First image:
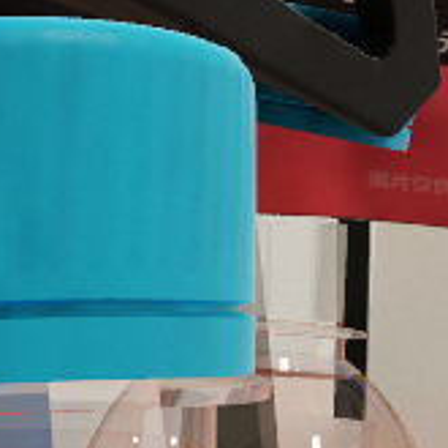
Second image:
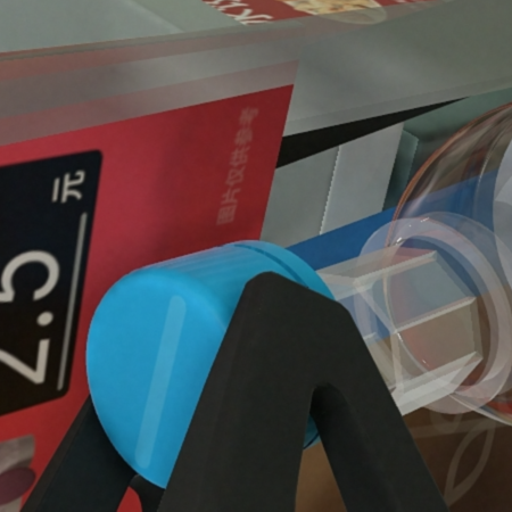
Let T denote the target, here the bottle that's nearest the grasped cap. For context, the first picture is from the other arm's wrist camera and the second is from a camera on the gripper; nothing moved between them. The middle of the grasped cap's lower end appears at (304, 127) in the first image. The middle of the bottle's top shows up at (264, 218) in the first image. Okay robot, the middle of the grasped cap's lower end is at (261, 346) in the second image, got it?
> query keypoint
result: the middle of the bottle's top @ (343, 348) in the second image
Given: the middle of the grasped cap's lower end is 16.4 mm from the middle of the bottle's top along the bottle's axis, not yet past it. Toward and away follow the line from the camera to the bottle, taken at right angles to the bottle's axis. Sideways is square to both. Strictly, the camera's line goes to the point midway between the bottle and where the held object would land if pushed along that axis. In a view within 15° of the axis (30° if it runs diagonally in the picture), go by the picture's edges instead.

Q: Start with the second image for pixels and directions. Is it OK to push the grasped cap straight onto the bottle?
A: Not yet. Swing the grasped cap's back end 13° further from the camera, pivoting on its leading end. Shift the grasped cap 4.4 mm toward the bottom of the picture and 3.5 mm further from the camera. Then push it straight on.
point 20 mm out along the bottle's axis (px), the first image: (265, 104)
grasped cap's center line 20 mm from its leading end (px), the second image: (162, 383)
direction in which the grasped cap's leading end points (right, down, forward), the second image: [0.68, -0.12, 0.72]
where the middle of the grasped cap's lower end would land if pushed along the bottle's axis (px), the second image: (346, 315)
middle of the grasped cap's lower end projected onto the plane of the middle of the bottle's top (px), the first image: (302, 221)
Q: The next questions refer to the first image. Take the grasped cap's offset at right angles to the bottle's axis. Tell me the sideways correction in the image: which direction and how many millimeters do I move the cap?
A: Left, 5.6 mm
